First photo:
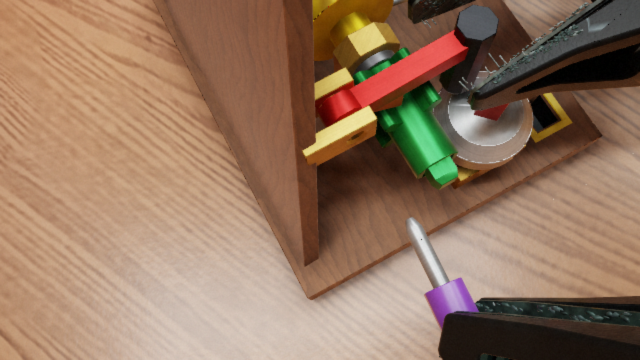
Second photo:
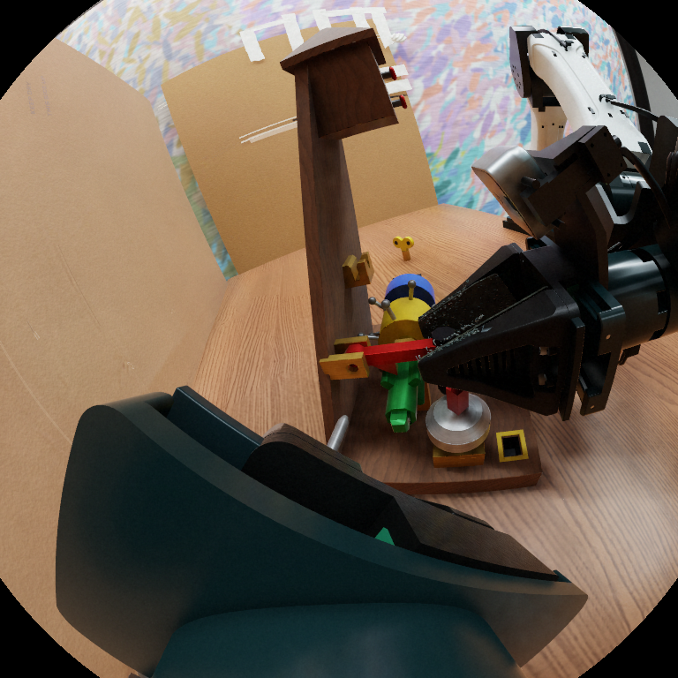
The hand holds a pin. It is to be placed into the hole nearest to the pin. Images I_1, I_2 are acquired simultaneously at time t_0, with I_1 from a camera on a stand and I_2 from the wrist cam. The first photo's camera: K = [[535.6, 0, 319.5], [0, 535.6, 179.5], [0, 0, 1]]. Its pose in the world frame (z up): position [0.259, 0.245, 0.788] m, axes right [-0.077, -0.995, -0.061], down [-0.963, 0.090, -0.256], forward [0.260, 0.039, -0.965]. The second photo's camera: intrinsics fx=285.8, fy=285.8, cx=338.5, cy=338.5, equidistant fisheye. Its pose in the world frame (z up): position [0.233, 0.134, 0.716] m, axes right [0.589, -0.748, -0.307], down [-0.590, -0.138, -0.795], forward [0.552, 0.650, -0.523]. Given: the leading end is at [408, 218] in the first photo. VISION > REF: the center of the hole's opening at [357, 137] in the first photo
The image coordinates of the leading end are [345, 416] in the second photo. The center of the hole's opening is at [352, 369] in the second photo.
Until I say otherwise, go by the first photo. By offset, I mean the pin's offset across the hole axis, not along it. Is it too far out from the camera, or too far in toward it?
Too far out from the camera, 4.7 mm.
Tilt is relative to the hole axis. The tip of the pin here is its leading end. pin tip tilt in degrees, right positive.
4.8
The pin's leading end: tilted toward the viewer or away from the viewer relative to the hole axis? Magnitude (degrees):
3.3 degrees away
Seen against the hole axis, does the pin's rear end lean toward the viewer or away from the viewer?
toward
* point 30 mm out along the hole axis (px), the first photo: [401, 210]
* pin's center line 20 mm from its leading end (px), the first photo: [435, 271]
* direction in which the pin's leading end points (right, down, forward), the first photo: [-0.39, -0.87, 0.30]
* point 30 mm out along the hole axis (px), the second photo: [341, 406]
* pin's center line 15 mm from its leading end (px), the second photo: [336, 438]
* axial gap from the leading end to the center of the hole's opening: 33.3 mm
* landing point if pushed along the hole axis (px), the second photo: [357, 374]
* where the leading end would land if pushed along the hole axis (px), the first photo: [360, 139]
